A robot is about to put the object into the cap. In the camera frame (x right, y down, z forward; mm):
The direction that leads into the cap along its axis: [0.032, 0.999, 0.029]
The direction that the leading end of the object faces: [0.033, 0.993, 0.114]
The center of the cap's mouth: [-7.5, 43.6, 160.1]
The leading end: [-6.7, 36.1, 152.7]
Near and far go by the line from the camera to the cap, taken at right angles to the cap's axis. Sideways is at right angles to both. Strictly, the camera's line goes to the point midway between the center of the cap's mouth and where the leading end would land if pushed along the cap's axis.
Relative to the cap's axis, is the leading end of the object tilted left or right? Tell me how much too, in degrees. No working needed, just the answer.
Right, 0.3°

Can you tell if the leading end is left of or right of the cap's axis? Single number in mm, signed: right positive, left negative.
0.6

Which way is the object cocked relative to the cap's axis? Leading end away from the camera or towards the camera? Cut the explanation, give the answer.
Away

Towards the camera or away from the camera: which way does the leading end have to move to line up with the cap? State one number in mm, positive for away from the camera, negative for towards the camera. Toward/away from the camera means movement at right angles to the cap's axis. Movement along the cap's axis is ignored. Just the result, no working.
7.2
